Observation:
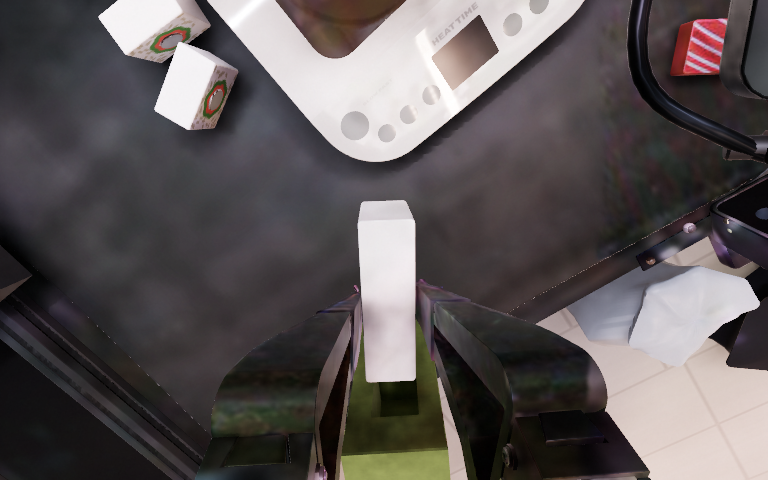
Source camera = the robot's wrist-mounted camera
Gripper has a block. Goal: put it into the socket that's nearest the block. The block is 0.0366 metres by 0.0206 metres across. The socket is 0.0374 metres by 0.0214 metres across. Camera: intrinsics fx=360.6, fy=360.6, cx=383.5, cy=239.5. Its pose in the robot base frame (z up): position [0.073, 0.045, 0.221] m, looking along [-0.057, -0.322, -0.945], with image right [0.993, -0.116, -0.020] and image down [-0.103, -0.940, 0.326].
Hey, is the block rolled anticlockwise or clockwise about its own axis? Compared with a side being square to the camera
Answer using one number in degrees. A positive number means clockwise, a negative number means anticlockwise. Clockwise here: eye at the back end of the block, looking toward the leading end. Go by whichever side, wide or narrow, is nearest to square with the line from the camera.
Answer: -1
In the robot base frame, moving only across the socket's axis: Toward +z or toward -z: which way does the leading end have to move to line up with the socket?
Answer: -z
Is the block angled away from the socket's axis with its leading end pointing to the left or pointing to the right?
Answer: Left
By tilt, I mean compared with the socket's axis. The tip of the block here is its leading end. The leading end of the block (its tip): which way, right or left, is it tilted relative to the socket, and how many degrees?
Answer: Left, 5°
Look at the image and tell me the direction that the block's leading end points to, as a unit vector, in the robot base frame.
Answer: [-0.09, -1.00, 0.03]
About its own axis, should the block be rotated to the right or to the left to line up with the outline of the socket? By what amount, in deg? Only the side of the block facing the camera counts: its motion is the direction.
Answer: 4° left
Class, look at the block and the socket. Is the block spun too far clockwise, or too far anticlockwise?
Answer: anticlockwise
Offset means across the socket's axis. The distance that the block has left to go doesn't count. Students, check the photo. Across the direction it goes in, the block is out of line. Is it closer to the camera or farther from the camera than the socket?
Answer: Closer
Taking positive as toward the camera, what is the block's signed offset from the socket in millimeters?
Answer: +5 mm
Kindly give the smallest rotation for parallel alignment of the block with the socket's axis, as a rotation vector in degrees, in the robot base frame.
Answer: [2, 0, 5]
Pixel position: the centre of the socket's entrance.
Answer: [395, 386]
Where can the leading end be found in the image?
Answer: [389, 355]
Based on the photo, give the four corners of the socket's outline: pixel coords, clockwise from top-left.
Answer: [375, 363], [414, 360], [418, 414], [370, 417]
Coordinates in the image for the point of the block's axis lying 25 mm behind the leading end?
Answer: [387, 306]
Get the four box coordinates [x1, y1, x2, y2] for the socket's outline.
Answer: [370, 360, 418, 417]
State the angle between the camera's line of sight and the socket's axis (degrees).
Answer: 49
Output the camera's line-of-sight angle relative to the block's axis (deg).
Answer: 55
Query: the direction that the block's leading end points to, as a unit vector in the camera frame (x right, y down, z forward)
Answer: [0.03, 0.96, 0.29]
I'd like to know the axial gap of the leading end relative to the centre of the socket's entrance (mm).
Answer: 22
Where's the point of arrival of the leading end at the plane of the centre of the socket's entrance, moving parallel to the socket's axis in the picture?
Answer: [394, 394]
